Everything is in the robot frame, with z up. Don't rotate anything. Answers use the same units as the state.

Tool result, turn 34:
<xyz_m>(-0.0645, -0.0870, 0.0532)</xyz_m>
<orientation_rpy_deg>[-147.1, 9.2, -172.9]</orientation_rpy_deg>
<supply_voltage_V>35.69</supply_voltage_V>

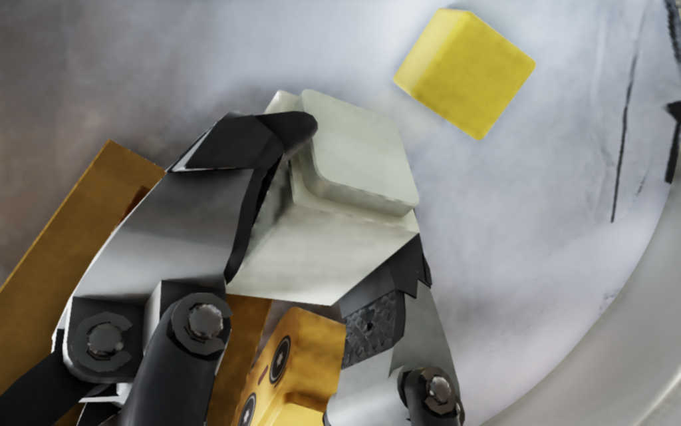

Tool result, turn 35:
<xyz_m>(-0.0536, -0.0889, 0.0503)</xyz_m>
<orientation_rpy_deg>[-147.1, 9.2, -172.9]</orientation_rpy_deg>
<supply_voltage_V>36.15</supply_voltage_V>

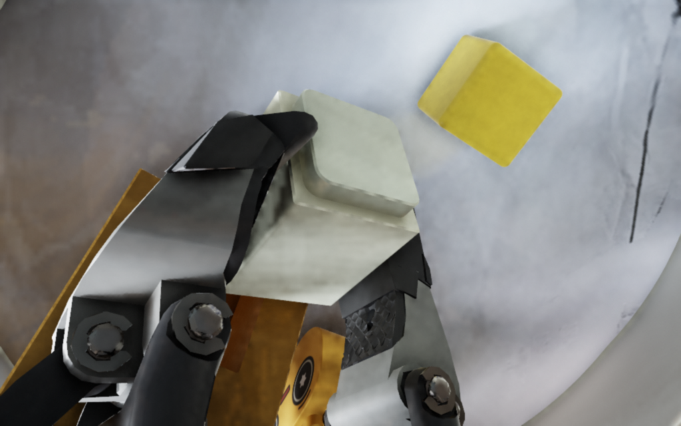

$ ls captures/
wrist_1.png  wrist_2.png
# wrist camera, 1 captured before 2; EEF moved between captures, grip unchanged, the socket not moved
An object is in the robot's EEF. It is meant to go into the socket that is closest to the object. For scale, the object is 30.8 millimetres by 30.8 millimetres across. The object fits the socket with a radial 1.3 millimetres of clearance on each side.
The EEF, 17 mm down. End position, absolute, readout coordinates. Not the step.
(-0.0536, -0.0889, 0.0333)

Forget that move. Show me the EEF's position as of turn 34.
(-0.0645, -0.0870, 0.0532)
